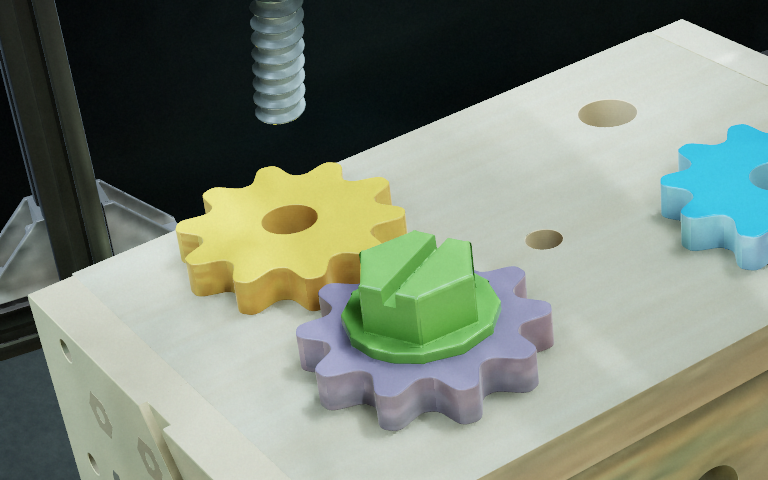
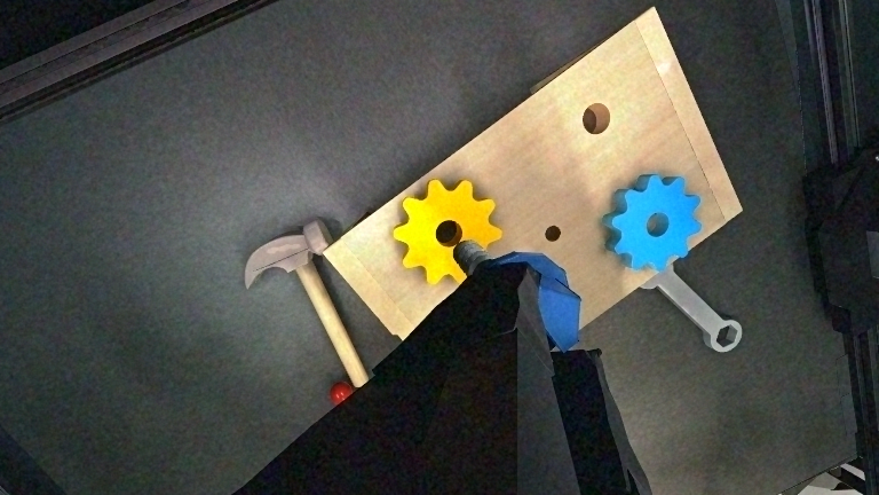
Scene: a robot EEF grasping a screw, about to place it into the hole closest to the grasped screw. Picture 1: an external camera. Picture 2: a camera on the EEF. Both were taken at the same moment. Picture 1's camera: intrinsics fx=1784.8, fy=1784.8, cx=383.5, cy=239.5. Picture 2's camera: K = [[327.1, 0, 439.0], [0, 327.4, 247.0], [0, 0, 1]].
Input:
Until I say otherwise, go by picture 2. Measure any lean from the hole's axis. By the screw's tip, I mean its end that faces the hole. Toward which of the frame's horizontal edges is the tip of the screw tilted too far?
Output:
Toward the top edge

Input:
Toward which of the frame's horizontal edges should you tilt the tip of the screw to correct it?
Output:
Toward the bottom edge

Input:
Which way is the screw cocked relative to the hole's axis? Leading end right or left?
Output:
left

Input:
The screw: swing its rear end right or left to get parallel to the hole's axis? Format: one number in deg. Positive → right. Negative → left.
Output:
-7.1

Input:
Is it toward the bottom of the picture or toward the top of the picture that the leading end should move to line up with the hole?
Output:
up

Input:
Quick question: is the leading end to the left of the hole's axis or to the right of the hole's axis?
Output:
right

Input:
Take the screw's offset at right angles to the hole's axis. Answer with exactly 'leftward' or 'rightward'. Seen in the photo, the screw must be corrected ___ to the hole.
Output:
leftward
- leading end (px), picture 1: (279, 114)
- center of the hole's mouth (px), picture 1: (289, 218)
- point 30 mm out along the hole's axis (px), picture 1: (271, 106)
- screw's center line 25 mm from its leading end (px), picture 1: (276, 21)
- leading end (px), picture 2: (464, 252)
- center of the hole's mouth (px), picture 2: (449, 233)
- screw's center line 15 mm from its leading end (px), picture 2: (478, 266)
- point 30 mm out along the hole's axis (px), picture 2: (461, 245)
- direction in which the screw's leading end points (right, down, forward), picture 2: [-0.25, -0.35, 0.90]
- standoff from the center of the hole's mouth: 29 mm
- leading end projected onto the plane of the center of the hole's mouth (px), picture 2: (452, 239)
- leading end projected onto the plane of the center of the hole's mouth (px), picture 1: (296, 224)

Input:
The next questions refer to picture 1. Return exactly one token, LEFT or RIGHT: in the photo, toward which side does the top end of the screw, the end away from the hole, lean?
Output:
RIGHT

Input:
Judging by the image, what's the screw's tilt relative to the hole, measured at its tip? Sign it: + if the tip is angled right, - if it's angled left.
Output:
-5.7°

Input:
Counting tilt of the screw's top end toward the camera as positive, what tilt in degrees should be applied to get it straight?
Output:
-9.9°

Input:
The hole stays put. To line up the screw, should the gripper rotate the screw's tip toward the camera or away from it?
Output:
Rotate the tip 9.9° toward the camera.
